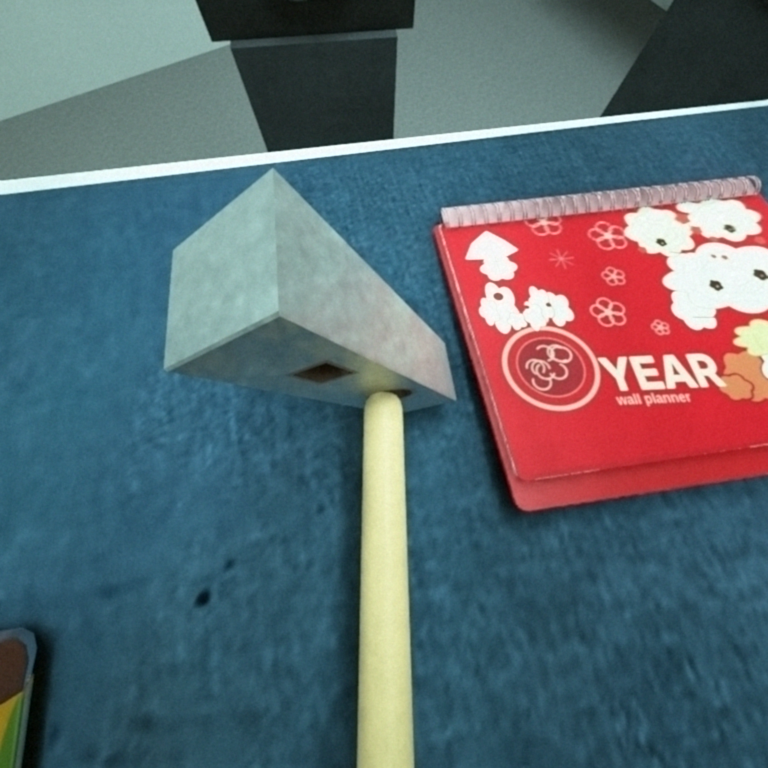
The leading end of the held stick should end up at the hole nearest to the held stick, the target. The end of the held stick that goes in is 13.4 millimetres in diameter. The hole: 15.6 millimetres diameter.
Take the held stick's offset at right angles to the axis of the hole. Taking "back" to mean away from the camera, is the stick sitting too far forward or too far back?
too far forward
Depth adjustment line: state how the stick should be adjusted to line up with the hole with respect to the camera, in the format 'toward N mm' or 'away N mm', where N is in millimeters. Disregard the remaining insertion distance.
away 6 mm
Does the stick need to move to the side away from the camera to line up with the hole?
Yes
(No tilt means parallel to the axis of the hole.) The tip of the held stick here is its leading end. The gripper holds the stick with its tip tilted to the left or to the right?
The tip is tilted to the right.
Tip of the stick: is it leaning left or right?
Right.
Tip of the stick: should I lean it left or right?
Left.
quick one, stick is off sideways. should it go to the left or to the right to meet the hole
to the right
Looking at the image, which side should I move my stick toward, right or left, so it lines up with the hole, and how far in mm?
Right, 3 mm
